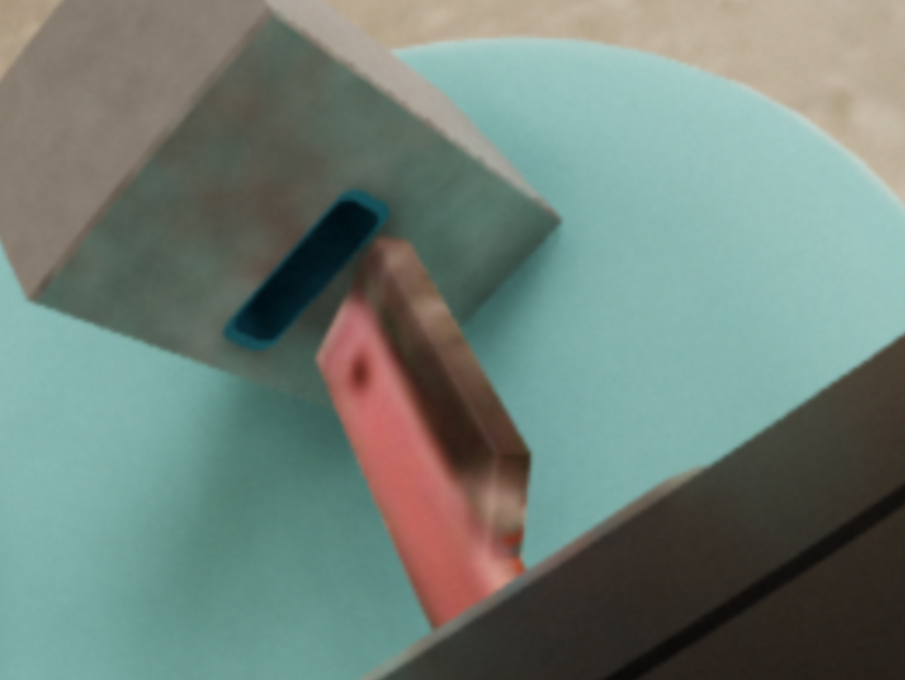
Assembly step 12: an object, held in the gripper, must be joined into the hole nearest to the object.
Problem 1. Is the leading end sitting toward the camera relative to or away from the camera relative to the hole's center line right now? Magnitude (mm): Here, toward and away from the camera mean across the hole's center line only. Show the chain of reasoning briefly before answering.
Leading end at (358, 296), hole at (305, 272)
Gap along the axis ≈ 2.9 mm
Pushed straight in, it lands at (346, 280)
Its miss has a component of 30.6 px away from the camera
Scale that way ≈ 5.62 px/mm
Offset = 30.6 / 5.62 = 5.4 mm
Answer: 5.4 mm away
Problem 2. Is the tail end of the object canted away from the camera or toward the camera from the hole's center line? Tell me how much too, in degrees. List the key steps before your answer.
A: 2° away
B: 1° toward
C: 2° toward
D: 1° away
If it were straight, the object would be seen about 53° from end-on
It's seen about 51° from end-on
Its tail end leans 53 - 51 = 2° toward the camera, so its leading end points away from the camera
Answer: C
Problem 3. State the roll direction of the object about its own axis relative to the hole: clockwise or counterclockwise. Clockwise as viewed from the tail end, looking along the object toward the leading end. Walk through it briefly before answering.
Across its leading end, its midline runs from (336, 295) to (380, 298)
Matched to the hole, that would run from (342, 287) to (374, 305)
So it's rolled about 22° counterclockwise
Answer: Counterclockwise
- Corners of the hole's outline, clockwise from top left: (345, 195), (384, 218), (270, 344), (227, 327)
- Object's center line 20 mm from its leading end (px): (428, 432)
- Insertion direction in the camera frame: [-0.55, -0.69, 0.47]
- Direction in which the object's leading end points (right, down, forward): [-0.43, -0.74, 0.52]
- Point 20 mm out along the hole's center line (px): (396, 398)
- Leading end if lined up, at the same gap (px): (317, 289)
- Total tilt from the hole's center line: 8°
